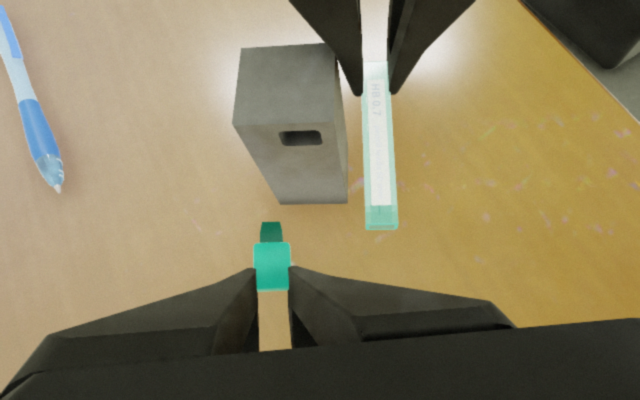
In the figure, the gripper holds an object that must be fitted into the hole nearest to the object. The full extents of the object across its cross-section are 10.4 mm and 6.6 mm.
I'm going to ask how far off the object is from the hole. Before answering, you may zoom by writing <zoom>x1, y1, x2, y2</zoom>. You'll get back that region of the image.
<zoom>130, 90, 390, 350</zoom>
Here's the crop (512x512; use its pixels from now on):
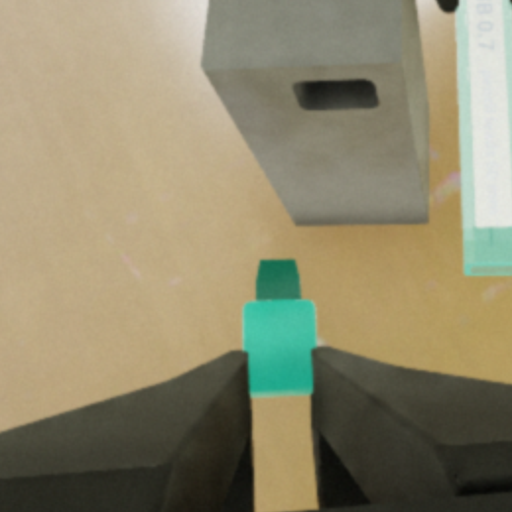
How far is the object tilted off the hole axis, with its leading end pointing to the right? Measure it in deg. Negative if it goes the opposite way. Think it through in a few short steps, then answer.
Leading end at (277, 261)
10 mm back along its center line: (279, 327)
If it were straight, that would be at (272, 327)
The difference has a component of 6.8 px to the right
At about 6.97 px/mm, that's 6.8 / 6.97 = 1.0 mm
Its tail end leans asin(1.0 / 10) = 6° that way, so its leading end points to the left
Answer: -6
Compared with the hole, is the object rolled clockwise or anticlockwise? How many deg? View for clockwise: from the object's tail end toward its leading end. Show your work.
Across its leading end, its midline runs from (257, 262) to (297, 261)
Matched to the hole, that would run from (258, 263) to (296, 259)
So it's rolled about 13° clockwise
Answer: 13 degrees clockwise
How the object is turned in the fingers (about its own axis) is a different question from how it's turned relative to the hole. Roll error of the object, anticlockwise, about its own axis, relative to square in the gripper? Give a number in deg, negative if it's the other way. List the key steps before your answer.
Across its leading end, its midline runs from (257, 262) to (297, 261)
Square in the fingers, that would run from (257, 262) to (297, 261)
So it's rolled about 0°
Answer: 0
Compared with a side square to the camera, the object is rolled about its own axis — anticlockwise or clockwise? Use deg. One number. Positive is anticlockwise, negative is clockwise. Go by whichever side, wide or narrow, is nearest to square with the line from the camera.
-1
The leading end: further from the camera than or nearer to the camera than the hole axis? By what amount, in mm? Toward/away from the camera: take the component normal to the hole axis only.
2.6 mm further
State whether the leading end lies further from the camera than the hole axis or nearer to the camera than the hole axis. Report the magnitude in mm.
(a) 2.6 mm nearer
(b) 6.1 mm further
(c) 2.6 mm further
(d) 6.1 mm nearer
c
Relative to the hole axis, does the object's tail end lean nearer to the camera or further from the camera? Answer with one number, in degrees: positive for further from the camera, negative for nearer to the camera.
-1
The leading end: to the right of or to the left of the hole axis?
left
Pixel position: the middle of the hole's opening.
(336, 95)
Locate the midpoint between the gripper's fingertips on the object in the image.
(280, 389)
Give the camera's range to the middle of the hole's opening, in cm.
13.2 cm
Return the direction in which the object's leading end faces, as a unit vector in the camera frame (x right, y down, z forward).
[-0.07, -0.93, 0.37]
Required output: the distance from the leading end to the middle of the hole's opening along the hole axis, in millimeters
27.3
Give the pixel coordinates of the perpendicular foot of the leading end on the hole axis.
(327, 259)
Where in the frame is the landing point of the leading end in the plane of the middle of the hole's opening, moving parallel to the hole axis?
(289, 100)
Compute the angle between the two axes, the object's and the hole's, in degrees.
6
